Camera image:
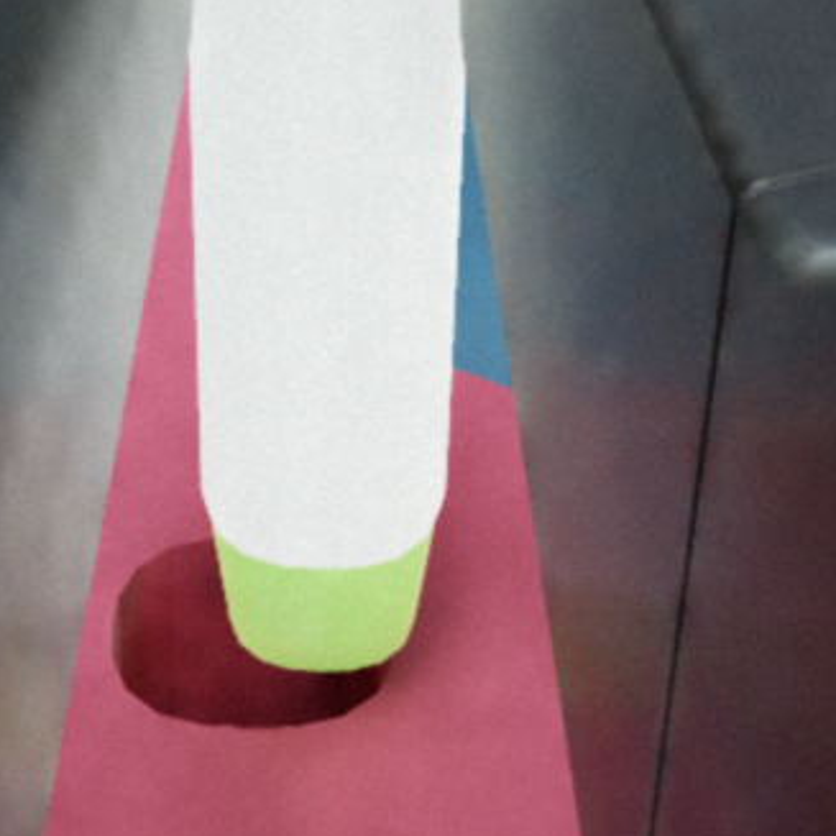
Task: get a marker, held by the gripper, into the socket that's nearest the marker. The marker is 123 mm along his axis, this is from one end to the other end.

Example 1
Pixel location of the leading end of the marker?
(322, 610)

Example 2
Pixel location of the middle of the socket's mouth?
(254, 629)

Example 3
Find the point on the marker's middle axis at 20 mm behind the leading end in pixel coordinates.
(324, 327)

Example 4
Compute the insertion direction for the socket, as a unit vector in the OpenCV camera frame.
[0.01, 0.79, 0.61]

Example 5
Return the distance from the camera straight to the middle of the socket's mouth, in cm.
15.9 cm

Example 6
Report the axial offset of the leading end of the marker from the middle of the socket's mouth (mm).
3.0

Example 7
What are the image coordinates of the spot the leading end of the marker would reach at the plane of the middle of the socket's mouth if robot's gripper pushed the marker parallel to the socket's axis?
(321, 654)

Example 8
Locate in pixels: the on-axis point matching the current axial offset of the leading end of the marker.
(253, 585)

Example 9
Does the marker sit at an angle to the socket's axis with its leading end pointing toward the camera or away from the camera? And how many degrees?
9 deg away

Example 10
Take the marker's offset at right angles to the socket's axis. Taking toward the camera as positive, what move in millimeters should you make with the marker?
-1.9 mm

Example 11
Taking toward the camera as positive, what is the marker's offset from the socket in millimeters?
1.9 mm

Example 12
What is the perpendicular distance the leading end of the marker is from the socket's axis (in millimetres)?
3.9

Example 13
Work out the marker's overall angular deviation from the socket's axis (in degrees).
9
